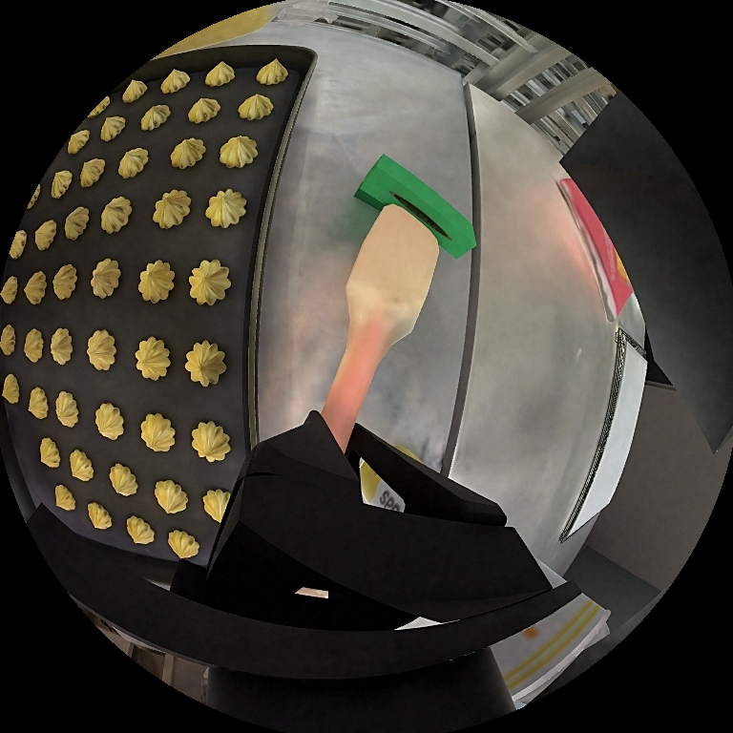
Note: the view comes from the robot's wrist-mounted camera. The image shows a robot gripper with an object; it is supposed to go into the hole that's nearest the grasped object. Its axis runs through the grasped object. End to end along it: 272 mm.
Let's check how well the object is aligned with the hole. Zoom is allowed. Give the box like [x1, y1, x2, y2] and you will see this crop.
[190, 130, 580, 520]
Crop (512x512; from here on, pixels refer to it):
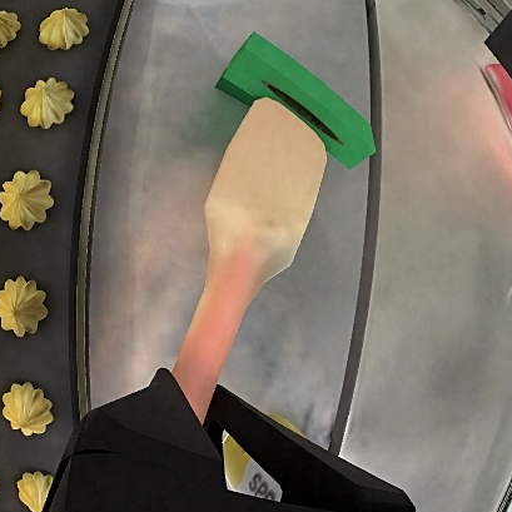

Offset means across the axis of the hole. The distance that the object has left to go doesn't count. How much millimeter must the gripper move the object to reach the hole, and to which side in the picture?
3.6 mm to the right

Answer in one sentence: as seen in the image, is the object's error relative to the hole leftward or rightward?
Its error is leftward.

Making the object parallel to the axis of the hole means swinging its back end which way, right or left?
Right

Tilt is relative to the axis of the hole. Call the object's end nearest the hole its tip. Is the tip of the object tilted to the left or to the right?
The tip is tilted to the right.

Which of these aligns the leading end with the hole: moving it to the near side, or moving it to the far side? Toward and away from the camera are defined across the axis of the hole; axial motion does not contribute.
Near side

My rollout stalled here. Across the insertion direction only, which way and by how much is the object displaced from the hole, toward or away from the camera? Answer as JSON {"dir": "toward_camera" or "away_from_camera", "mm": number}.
{"dir": "away_from_camera", "mm": 1.8}

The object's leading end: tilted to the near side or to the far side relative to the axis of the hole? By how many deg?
5° to the near side
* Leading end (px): (297, 118)
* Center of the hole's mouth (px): (304, 112)
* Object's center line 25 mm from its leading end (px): (287, 144)
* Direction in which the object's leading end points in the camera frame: [0.33, -0.88, 0.34]
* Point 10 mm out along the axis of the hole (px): (304, 121)
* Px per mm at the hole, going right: 1.8
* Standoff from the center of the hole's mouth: 3.9 mm
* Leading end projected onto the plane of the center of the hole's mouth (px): (298, 114)
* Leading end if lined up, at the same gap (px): (304, 116)
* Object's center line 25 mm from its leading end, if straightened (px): (295, 142)
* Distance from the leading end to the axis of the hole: 4.0 mm
